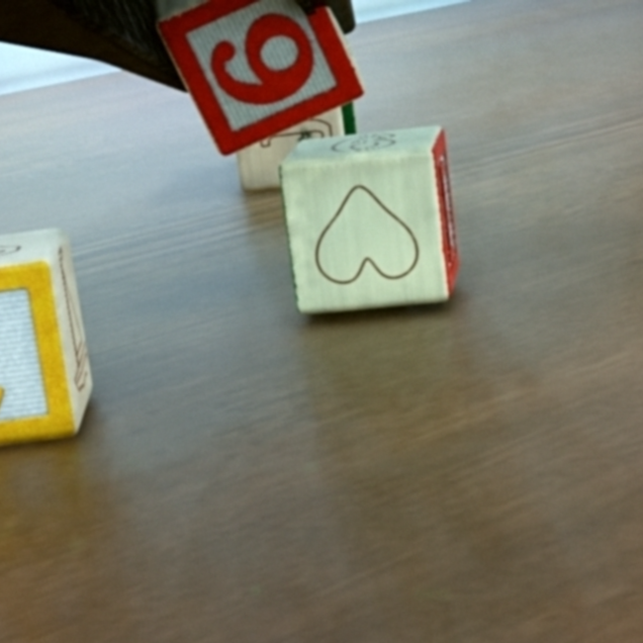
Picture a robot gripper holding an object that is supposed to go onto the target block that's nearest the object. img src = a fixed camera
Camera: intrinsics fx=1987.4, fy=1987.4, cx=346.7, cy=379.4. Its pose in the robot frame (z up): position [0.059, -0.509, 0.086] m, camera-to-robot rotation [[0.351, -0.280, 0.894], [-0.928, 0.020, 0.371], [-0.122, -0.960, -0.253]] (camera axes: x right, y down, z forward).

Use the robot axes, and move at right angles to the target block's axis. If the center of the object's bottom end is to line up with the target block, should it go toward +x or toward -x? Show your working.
Move to the right ≈ 13.6 mm, along [0.38, -0.93, 0.00]
Move away from the viewer ≈ 2.1 mm, along [0.93, 0.38, 0.00]
x: 13.6 × 0.38 + 2.1 × 0.93 = 7.1 mm
Answer: +x

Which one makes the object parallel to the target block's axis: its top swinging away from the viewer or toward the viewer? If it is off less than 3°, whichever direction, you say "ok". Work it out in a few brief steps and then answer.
If it were straight, the object would be seen about 84° from end-on
It's seen about 67° from end-on
Its top leans 84 - 67 = 17° toward the viewer, so its lower end points away from the viewer
Answer: away

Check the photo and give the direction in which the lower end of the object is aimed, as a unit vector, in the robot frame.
[0.38, -0.15, -0.91]

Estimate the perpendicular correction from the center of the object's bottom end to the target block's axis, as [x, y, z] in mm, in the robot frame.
[7.1, -11.8, 0.0]

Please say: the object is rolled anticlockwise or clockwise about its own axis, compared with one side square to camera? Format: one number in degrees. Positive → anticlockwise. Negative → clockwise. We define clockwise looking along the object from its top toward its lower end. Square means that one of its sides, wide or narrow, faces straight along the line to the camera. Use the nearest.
-4

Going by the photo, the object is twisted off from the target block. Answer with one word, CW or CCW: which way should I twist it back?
CW

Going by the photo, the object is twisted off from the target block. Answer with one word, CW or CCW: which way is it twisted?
CCW

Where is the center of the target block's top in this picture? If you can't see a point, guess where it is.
(362, 142)

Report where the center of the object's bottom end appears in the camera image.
(287, 98)

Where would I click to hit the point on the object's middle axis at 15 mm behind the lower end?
(255, 32)

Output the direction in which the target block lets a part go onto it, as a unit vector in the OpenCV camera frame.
[0.12, 0.96, 0.25]

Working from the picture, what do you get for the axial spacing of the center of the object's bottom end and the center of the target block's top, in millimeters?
10.7

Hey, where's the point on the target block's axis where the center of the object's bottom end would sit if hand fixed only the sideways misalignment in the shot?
(356, 88)

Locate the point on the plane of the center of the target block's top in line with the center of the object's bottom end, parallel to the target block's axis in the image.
(294, 153)

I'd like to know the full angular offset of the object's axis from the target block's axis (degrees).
24

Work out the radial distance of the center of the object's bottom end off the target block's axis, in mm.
13.8
